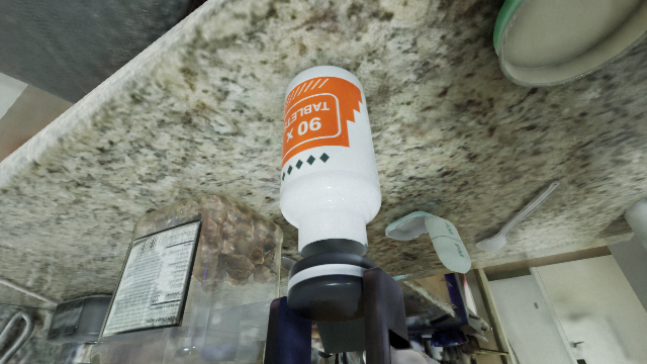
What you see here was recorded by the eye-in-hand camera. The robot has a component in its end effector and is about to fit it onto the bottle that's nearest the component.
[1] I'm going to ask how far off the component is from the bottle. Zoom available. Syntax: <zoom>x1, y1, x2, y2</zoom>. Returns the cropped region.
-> <zoom>240, 190, 380, 330</zoom>
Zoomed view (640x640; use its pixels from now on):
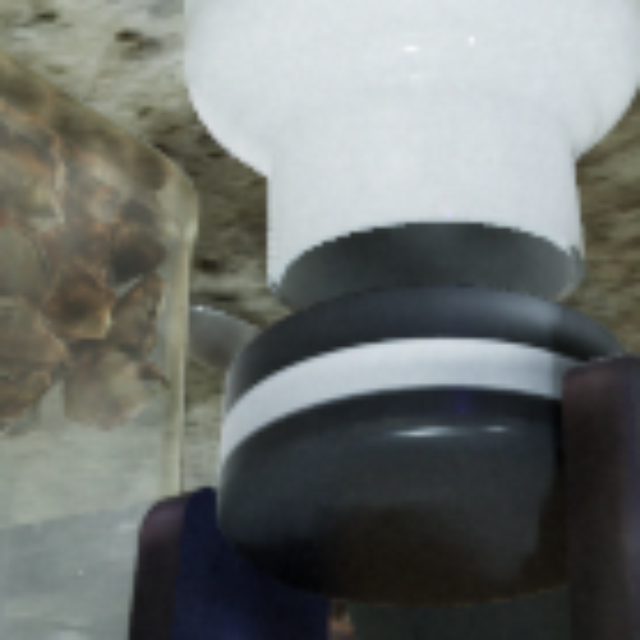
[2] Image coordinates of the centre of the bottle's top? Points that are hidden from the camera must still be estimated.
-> (427,280)
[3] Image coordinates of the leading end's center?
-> (429,388)
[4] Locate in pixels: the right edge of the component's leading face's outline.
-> (635,380)
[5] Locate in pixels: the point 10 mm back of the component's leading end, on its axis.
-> (434,489)
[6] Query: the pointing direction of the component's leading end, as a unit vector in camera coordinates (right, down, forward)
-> [-0.02, -0.72, 0.69]
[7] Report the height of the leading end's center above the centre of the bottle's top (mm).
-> 9 mm
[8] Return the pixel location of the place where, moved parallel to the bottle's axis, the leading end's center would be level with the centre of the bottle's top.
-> (424,294)
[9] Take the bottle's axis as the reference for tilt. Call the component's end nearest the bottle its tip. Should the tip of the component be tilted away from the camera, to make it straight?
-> No
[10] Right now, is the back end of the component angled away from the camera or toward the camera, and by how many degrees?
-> Toward the camera, 10 degrees
